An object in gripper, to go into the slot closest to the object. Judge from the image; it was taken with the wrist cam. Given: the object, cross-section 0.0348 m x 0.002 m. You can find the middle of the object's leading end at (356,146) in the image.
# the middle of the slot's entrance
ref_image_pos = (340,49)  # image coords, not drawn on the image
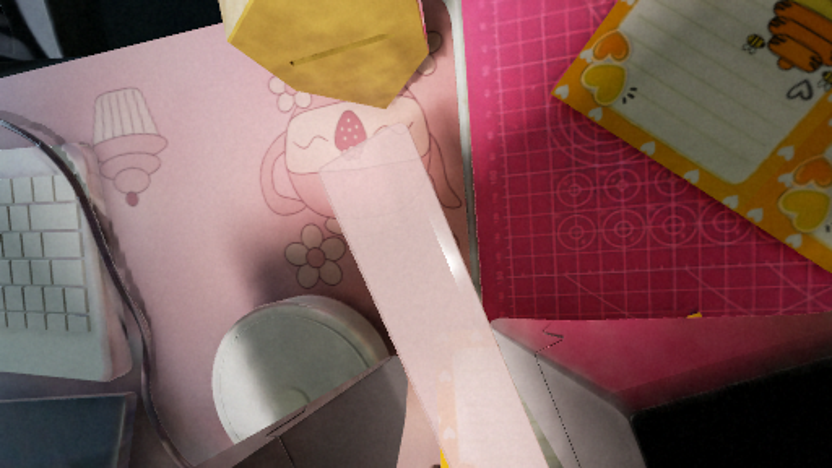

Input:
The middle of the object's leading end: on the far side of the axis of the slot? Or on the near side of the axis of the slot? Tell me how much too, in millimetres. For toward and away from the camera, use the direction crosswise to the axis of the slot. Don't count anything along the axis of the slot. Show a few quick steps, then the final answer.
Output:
Leading end at (356,146), slot at (340,49)
Gap along the axis ≈ 32.5 mm
Pushed straight in, it lands at (336,37)
Its miss has a component of 12.1 px to the near side
Scale that way ≈ 2.19 px/mm
Offset = 12.1 / 2.19 = 5.5 mm
Answer: 5.5 mm to the near side

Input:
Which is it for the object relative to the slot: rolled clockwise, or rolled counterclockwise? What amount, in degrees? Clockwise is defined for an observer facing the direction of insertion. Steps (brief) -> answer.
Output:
Across its leading end, its midline runs from (316,170) to (402,119)
Matched to the slot, that would run from (310,169) to (405,121)
So it's rolled about 12° counterclockwise
Answer: 12° counterclockwise

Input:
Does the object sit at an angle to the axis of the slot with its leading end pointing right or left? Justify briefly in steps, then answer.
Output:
Leading end at (356,146)
50 mm back along its center line: (419,292)
If it were straight, that would be at (383,304)
The difference has a component of 37.1 px right
At about 3.12 px/mm, that's 37.1 / 3.12 = 11.9 mm
Its back end leans asin(11.9 / 50) = 14° that way, so its leading end points left
Answer: left

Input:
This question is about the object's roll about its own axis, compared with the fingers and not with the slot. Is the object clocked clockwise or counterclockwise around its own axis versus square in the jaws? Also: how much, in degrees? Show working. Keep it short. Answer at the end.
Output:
Across its leading end, its midline runs from (316,170) to (402,119)
Square in the fingers, that would run from (308,169) to (406,122)
So it's rolled about 16° counterclockwise
Answer: 16° counterclockwise

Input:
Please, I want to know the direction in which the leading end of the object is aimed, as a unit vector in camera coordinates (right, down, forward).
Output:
[-0.39, -0.92, -0.09]
